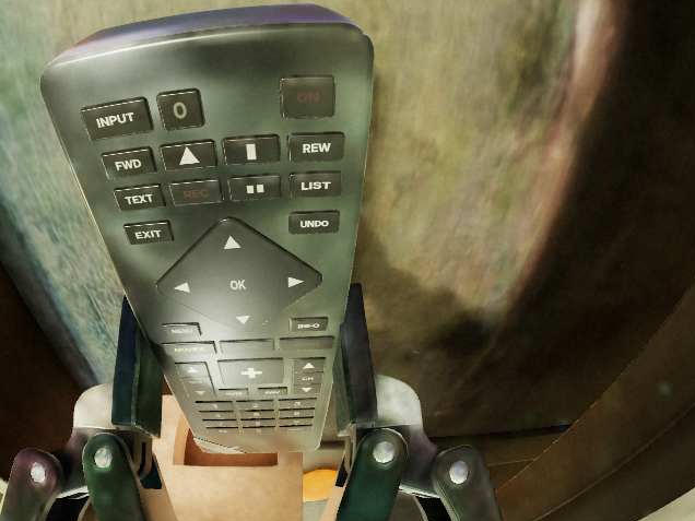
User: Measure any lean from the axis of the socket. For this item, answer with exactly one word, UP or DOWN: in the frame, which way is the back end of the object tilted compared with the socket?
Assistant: UP
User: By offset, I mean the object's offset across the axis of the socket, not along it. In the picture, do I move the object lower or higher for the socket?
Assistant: Move it lower in the picture.
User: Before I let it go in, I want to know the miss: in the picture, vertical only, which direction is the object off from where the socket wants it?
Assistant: Up
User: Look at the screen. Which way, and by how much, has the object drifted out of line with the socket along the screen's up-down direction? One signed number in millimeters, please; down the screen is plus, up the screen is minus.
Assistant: -1.9 mm
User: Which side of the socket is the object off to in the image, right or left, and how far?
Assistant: Right, 18.4 mm
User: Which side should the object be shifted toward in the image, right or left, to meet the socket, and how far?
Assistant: Left, 18.4 mm
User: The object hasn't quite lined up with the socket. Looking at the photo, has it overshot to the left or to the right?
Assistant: It has overshot to the right.
